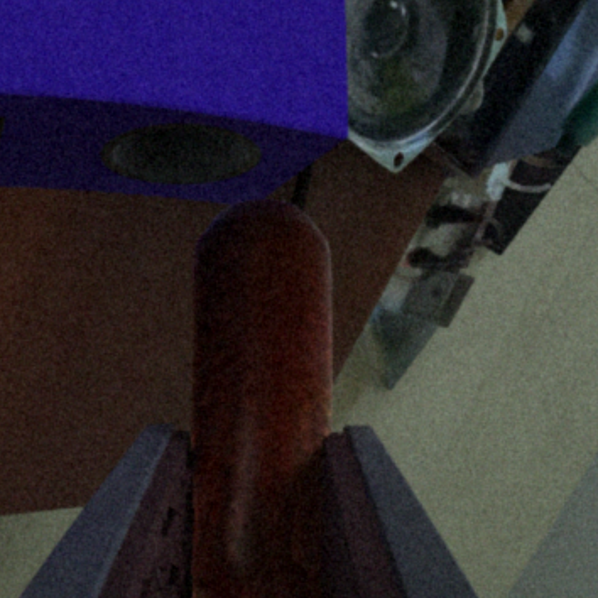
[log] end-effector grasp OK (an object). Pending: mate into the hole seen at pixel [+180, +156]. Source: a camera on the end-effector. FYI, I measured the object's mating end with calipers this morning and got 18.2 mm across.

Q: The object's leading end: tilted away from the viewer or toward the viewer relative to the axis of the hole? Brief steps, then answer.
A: If it were straight, the object would be seen about 71° from end-on
It's seen about 60° from end-on
Its back end leans 71 - 60 = 11° toward the viewer, so its leading end points away from the viewer
So: Away
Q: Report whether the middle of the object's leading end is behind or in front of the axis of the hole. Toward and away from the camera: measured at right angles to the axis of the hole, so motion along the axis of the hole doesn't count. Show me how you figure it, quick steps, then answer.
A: Leading end at [262, 217], hole at [180, 156]
Gap along the axis ≈ 15.6 mm
Pushed straight in, it lands at [263, 117]
Its miss has a component of 39.1 px toward the viewer
Scale that way ≈ 2.67 px/mm
Offset = 39.1 / 2.67 = 14.6 mm
So: In front
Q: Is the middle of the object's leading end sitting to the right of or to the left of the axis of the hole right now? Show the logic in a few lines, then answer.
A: Leading end at [262, 217], hole at [180, 156]
Gap along the axis ≈ 15.6 mm
Pushed straight in, it lands at [263, 117]
Its miss has a component of 81.9 px to the right
Scale that way ≈ 6.78 px/mm
Offset = 81.9 / 6.78 = 12.1 mm
So: Right
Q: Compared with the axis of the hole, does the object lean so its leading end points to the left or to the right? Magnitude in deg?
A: Right, 1°
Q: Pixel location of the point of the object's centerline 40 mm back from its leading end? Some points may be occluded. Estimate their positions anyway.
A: [257, 504]
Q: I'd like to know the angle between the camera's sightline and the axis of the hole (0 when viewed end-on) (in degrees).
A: 67°
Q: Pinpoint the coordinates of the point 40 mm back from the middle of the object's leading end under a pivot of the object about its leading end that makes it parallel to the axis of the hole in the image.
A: [262, 508]
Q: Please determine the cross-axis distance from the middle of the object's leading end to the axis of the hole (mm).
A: 19.0 mm
